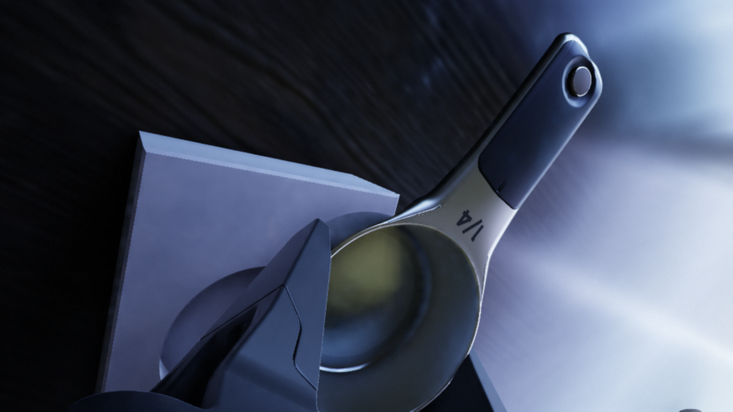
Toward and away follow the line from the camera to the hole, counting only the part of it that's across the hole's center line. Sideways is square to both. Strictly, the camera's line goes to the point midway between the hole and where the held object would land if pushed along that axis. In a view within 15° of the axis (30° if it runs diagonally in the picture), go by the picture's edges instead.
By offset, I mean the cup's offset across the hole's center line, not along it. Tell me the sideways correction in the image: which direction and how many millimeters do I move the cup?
Left, 35 mm

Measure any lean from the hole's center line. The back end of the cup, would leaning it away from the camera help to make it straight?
Yes

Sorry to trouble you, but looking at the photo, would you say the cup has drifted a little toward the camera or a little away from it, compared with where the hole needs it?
toward

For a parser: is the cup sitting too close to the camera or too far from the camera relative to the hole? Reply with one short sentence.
It is too close to the camera.
